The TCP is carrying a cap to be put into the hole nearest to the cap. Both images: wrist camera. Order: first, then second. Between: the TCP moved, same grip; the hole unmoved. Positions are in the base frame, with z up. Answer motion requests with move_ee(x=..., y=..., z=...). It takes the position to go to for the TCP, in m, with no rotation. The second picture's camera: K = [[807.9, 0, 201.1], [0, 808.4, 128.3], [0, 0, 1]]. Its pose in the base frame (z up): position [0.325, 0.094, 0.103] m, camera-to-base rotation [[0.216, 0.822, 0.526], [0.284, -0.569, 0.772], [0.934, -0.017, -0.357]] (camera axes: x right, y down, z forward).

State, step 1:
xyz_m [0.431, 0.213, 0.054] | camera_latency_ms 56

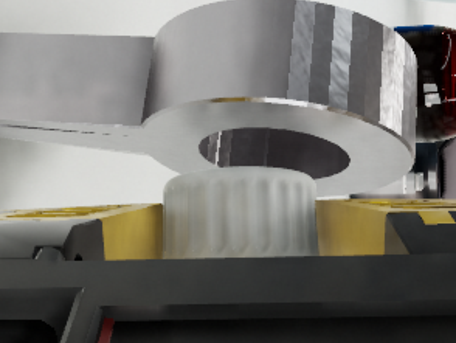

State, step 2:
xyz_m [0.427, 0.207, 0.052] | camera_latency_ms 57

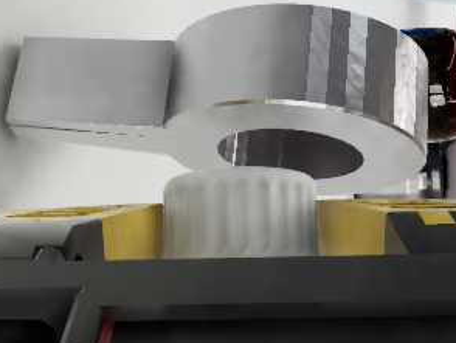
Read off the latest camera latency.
57 ms
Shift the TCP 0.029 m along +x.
move_ee(x=0.456, y=0.207, z=0.052)
